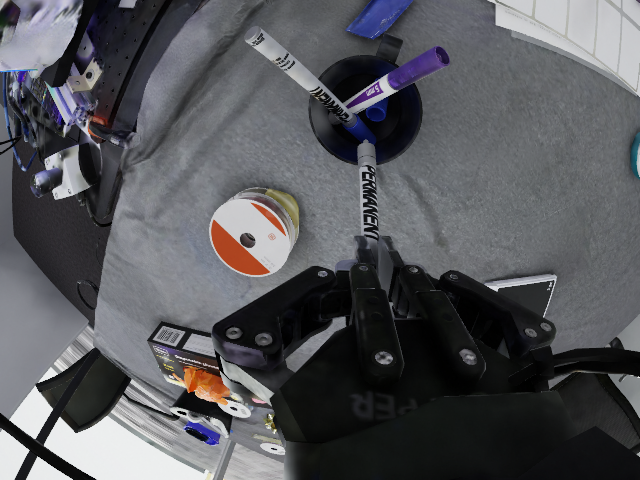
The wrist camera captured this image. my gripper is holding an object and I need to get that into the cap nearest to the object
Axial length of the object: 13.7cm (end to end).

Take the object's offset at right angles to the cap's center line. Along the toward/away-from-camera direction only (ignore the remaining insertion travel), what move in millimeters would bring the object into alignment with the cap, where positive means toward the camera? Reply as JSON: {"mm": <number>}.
{"mm": -4}
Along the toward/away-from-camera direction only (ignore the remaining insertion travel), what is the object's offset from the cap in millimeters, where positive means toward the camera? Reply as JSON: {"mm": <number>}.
{"mm": 4}
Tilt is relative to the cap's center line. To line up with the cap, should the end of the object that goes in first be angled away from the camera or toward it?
away
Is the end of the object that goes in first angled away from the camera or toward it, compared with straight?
toward
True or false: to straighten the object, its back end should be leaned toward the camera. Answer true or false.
true
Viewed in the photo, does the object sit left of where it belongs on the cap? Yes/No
Yes
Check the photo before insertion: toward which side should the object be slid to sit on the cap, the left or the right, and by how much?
The right, 3 mm
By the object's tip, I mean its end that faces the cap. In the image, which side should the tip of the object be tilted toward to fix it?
Right
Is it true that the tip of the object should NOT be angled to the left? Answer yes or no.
yes
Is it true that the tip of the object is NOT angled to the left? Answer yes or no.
no
